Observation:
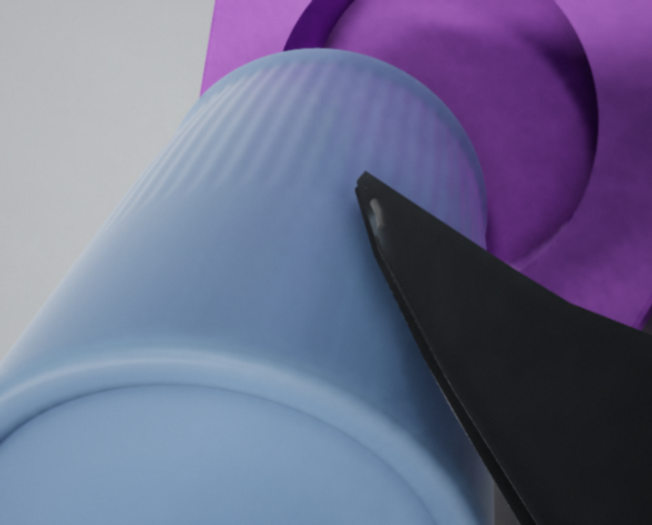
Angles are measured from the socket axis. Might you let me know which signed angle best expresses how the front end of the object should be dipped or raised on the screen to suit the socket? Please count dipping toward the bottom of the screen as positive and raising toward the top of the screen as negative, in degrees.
+14°
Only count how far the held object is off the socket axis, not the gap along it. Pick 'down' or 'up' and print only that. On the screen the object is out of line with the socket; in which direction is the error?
down
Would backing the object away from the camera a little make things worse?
Yes
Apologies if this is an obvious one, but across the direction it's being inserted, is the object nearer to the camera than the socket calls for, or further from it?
further
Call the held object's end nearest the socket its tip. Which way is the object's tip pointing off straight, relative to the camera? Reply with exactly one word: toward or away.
away
